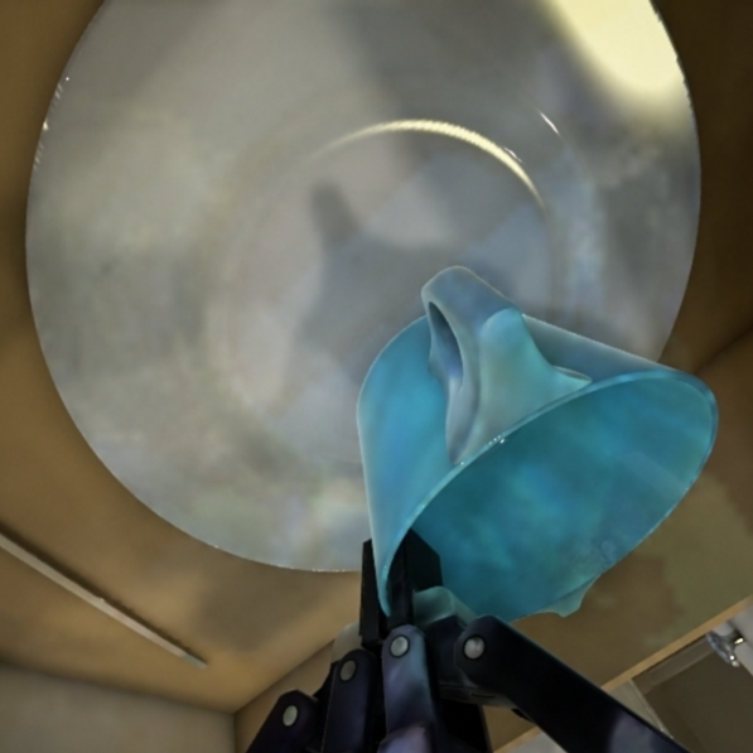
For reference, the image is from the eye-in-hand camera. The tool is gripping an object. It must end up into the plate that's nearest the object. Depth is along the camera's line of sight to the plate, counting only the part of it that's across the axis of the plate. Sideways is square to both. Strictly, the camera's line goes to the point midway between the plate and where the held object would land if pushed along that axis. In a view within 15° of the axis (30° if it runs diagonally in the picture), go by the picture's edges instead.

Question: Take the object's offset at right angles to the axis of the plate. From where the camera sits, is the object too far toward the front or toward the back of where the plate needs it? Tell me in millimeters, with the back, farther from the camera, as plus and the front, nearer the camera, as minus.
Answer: +9.6 mm
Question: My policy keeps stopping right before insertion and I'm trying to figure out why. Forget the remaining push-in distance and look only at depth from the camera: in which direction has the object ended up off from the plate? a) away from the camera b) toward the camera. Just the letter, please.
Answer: a
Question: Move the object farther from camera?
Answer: No
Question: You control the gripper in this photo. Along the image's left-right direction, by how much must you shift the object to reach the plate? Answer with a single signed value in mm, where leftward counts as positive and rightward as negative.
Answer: +2.3 mm
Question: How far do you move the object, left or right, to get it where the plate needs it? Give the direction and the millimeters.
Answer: 2.3 mm left
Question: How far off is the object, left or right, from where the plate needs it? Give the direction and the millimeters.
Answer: 2.3 mm right
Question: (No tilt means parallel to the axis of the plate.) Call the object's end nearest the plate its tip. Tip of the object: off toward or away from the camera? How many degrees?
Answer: Toward, 8°
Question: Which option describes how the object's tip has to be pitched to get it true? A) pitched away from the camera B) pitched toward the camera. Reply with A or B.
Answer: A
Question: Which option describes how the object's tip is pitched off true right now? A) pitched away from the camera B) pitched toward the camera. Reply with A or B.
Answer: B
